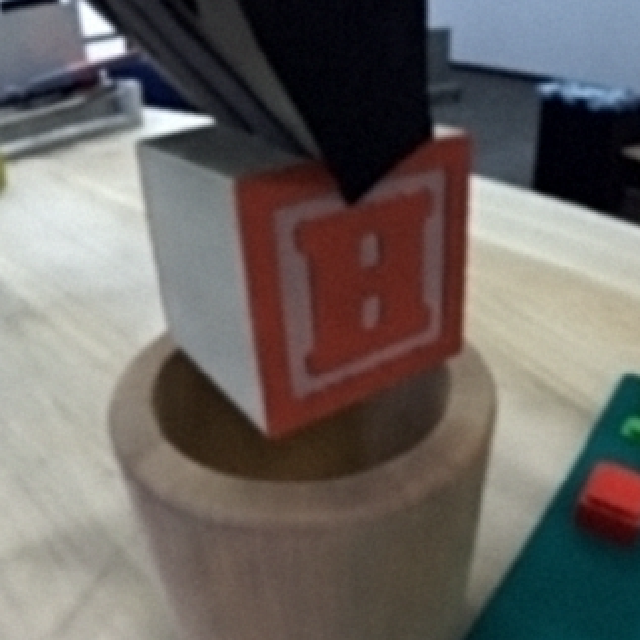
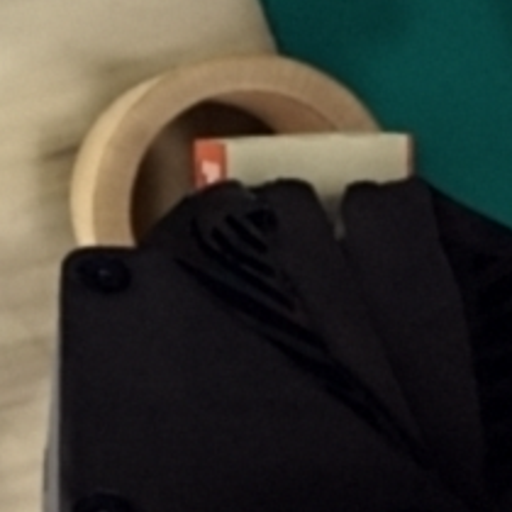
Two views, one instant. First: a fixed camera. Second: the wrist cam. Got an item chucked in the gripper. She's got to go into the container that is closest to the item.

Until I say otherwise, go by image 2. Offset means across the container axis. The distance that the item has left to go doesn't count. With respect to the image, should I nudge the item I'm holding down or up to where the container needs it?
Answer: up

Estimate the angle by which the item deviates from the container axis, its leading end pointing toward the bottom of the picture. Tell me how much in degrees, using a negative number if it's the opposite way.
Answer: -1

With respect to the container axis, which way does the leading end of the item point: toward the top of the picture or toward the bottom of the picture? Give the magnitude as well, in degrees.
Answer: Up, 1 deg

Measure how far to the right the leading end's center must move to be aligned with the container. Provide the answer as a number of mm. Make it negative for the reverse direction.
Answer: -4.1

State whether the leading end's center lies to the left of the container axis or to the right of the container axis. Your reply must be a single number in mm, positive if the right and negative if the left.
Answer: 4.1
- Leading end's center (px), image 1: x=307, y=343
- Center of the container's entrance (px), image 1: x=300, y=376
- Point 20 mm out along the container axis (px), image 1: x=293, y=250
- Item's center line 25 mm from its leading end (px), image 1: x=292, y=162
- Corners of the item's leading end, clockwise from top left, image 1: x=169, y=336, x=332, y=277, x=462, y=352, x=270, y=441
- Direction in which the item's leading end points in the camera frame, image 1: [0.02, 0.83, 0.56]
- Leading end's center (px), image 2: x=282, y=216
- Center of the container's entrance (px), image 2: x=249, y=210
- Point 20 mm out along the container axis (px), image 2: x=274, y=216
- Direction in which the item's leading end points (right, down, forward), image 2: [-0.04, -0.05, 1.00]
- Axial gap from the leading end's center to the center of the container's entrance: 8.0 mm
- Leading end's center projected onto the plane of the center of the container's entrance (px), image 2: x=271, y=214
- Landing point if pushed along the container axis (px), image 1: x=310, y=391

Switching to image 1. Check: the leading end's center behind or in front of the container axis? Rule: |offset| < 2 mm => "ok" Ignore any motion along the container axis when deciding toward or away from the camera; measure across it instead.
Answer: In front

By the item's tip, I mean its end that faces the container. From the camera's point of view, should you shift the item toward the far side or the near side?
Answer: The far side
